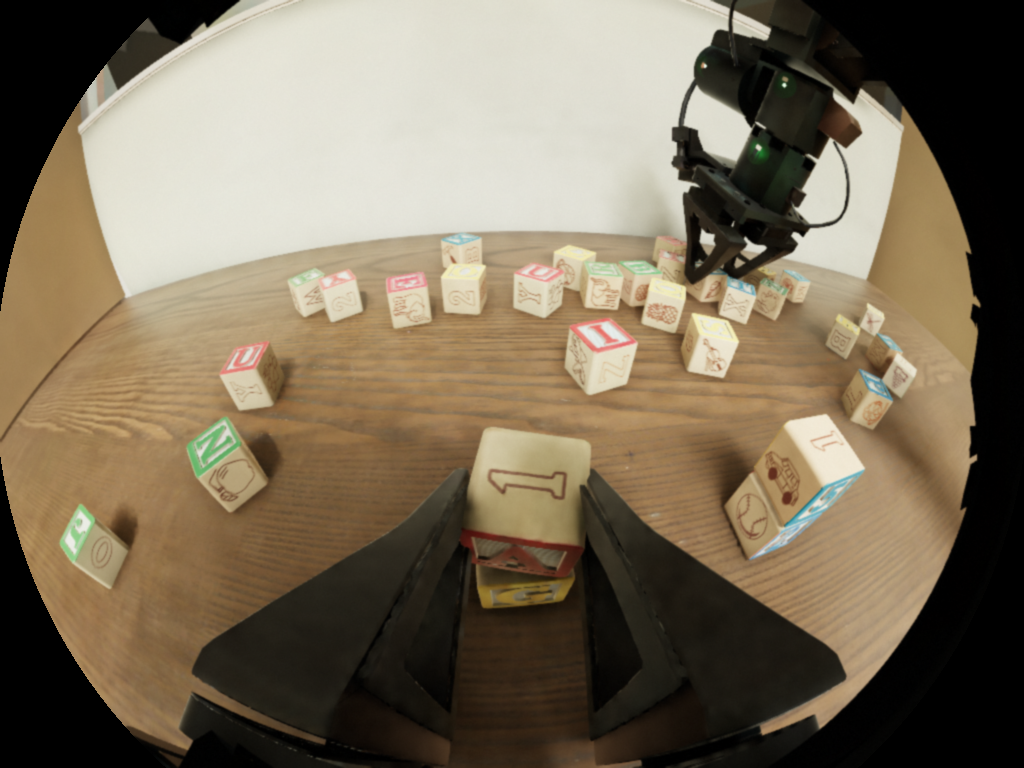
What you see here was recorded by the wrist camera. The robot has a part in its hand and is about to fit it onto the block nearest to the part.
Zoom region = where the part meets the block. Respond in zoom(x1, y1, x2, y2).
zoom(450, 430, 640, 620)
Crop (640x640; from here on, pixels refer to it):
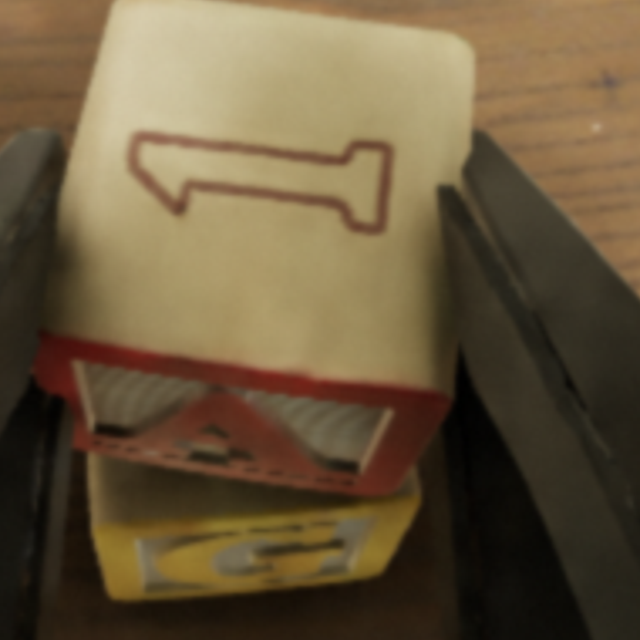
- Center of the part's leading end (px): (250, 325)
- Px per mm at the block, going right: 10.6
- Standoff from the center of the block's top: 4 mm
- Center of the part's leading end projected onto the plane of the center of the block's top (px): (248, 343)

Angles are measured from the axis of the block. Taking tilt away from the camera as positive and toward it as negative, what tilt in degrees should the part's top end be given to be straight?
+5°

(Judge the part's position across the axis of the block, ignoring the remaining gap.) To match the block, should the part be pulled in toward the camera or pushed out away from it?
Pulled in

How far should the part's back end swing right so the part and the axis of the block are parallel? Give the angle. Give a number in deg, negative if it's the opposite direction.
-1

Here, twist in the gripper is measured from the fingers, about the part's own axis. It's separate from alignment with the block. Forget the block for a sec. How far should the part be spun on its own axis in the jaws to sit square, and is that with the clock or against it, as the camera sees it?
9 degrees against the clock

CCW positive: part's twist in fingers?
-9°

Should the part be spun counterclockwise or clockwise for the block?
Counterclockwise
